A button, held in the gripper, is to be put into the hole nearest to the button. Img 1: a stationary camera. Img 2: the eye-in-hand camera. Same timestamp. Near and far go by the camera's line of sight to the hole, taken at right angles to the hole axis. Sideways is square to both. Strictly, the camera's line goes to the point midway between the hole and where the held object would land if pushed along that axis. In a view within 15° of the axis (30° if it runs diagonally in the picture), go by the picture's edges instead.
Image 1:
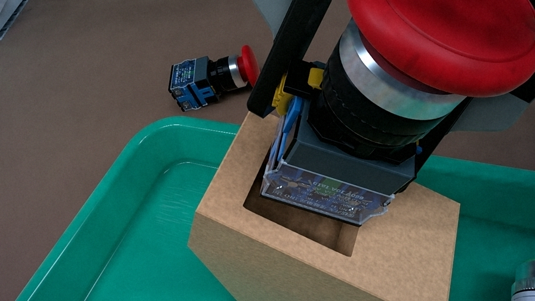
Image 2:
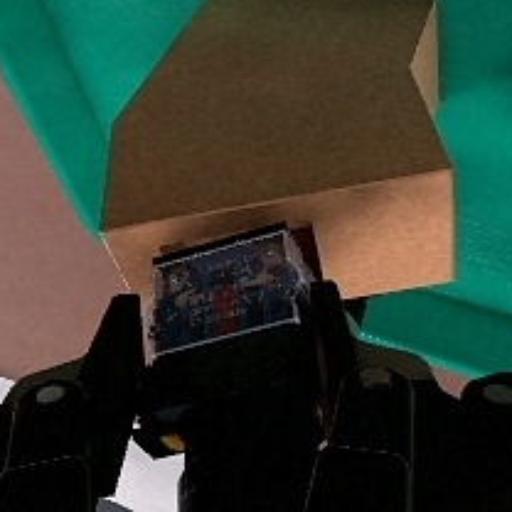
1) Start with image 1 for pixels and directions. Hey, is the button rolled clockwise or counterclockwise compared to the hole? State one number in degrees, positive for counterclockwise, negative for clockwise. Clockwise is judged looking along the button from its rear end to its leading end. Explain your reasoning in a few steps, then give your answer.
Across its leading end, its midline runs from (268, 159) to (362, 189)
Matched to the hole, that would run from (270, 153) to (361, 196)
So it's rolled about 9° counterclockwise
Answer: 9

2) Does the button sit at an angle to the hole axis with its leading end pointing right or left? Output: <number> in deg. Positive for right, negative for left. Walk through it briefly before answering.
Leading end at (315, 174)
50 mm back along its center line: (386, 83)
If it were straight, that would be at (386, 84)
The difference has a component of 0.0 px left
At about 4.25 px/mm, that's 0.0 / 4.25 = 0.0 mm
Its rear end leans asin(0.0 / 50) = 0° that way
Answer: 0

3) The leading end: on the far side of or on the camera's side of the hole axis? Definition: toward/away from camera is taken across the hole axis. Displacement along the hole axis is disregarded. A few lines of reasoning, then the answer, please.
Image 1: leading end at (315, 174), hole at (310, 194)
Image 2: leading end at (237, 270), hole at (245, 267)
Let g be the gap along the axis, d the offset away from image 1's camera, and s the offset to the right in image 1
s ≈ -2.7 mm
In image 1 it looks 6.2 mm out along the axis: 0.51 g + 0.86 d + 0.02 s = 6.2
In image 2 it looks 0.6 mm out along the axis: 0.83 g - 0.55 d + 0.08 s = 0.6
Solving: g = 4.2 mm, d = 4.8 mm
Answer: far side

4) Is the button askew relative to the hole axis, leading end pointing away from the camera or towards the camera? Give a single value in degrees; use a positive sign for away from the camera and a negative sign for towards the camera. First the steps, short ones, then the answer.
If it were straight, the button would be seen about 33° from end-on
It's seen about 33° from end-on
Its rear end leans 33 - 33 = 0°
Answer: 0

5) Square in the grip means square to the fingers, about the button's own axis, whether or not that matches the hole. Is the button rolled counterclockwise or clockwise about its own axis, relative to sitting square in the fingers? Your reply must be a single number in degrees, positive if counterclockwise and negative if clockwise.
16
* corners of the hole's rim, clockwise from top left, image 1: (274, 136), (371, 182), (350, 258), (241, 207)
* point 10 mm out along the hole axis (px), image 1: (320, 181)
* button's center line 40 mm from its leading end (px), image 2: (250, 443)
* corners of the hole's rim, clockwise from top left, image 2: (158, 246), (311, 219), (325, 287), (186, 310)
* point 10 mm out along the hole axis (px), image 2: (248, 302)
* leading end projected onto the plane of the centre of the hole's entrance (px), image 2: (236, 256)
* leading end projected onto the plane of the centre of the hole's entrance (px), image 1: (311, 180)
